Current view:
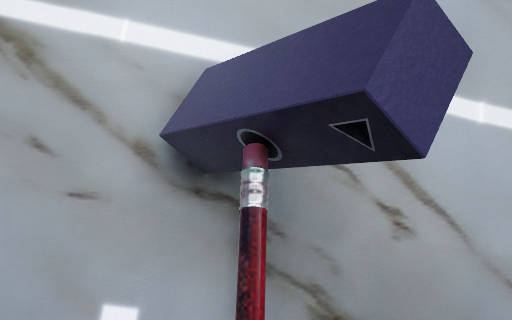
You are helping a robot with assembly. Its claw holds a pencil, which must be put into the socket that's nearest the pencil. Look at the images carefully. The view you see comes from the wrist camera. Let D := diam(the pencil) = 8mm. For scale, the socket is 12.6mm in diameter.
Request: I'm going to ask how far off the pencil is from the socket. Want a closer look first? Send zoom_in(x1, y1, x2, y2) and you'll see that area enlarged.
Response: zoom_in(170, 80, 340, 250)
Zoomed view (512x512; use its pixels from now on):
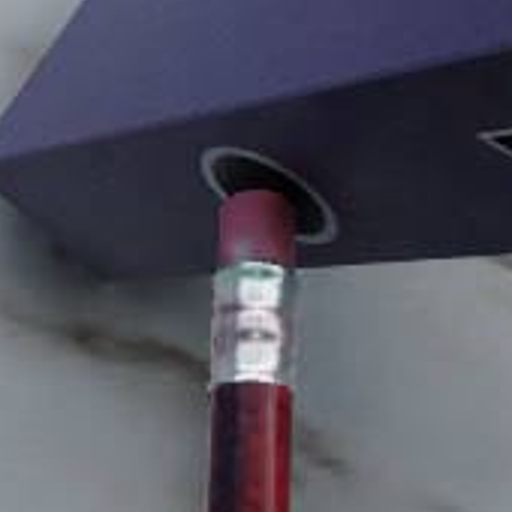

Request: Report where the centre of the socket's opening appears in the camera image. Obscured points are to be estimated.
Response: (268, 196)

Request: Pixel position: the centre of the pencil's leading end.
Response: (258, 203)

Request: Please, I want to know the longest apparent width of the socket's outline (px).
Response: 130 px

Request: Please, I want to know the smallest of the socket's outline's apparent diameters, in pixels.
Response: 53 px

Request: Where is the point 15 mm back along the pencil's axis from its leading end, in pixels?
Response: (253, 349)

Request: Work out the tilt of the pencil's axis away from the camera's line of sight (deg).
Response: 64 deg

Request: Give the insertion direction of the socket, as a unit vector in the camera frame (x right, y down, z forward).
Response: [0.48, -0.79, 0.38]

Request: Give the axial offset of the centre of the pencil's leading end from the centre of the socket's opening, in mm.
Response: 2.1 mm

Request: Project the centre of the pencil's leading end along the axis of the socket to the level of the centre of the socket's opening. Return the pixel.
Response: (269, 186)

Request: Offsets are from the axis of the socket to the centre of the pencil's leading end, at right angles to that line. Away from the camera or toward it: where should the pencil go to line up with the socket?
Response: Away from it
